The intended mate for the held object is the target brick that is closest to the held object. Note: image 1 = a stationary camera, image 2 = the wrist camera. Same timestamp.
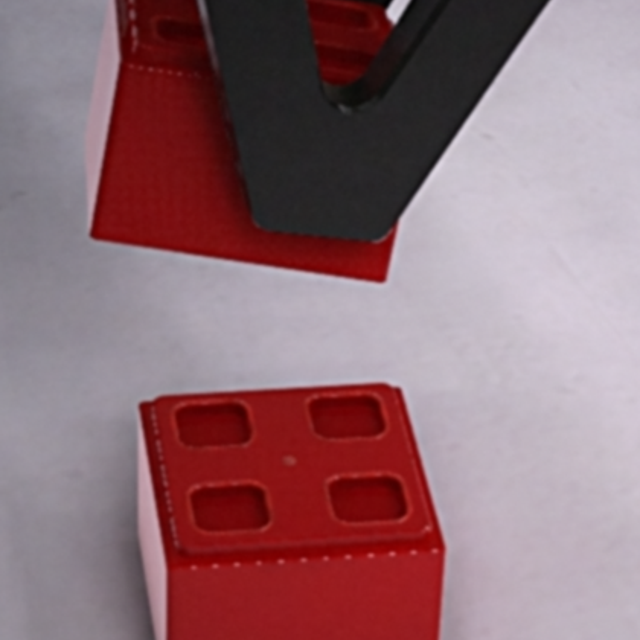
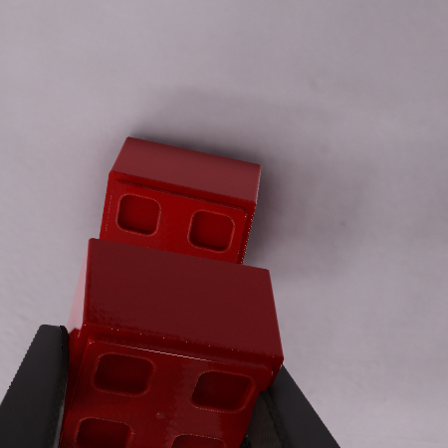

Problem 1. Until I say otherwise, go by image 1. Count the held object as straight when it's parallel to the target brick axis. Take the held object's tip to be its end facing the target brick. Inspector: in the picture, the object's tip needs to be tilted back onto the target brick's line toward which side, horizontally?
Right
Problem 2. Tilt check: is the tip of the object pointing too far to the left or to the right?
left
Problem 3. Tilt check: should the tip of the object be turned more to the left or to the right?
right
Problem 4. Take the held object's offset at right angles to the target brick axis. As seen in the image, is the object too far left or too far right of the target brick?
Too far left
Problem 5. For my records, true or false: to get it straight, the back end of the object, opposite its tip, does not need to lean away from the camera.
True
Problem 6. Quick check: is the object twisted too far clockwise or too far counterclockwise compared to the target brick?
clockwise
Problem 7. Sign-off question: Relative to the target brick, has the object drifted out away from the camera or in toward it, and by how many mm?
Out away from the camera, 1 mm
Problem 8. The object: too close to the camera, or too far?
Too far
